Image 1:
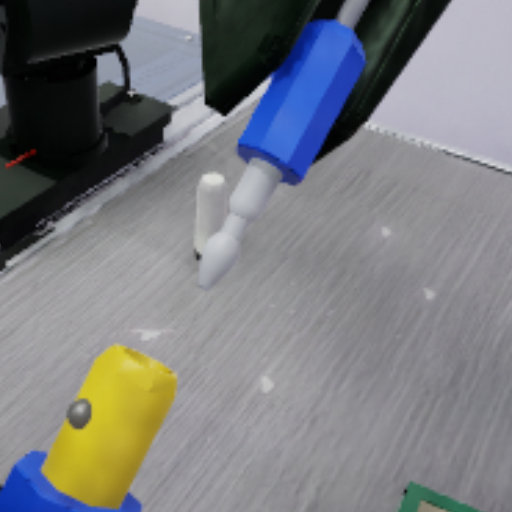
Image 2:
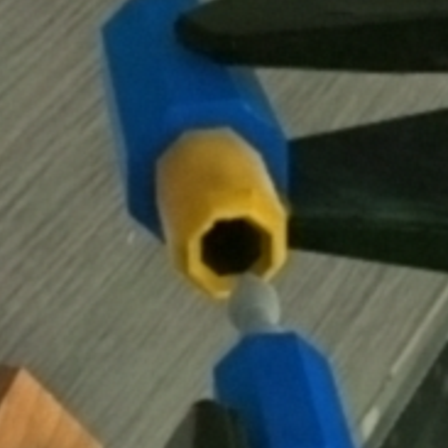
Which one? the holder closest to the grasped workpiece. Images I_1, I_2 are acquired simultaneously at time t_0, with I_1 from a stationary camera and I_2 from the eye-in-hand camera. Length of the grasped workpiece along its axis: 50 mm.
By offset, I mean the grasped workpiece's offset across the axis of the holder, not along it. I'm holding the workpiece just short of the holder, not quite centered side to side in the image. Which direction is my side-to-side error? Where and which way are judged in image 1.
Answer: Rightward.
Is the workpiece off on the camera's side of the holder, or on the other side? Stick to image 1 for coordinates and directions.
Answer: the camera's side
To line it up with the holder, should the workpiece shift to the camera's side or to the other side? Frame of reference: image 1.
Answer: the other side
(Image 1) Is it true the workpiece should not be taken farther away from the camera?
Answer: No
